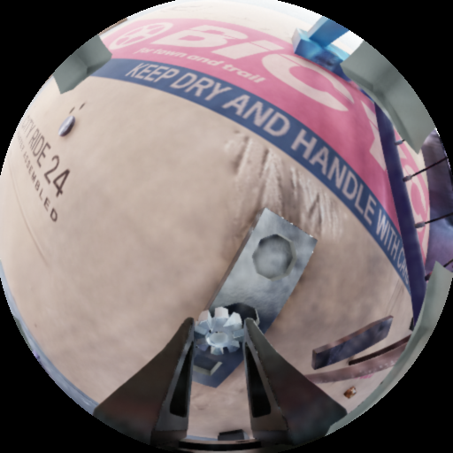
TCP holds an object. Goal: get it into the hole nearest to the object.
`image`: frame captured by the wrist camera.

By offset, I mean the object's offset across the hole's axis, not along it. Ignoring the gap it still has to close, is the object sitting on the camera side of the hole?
Yes
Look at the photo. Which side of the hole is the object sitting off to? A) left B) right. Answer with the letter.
A
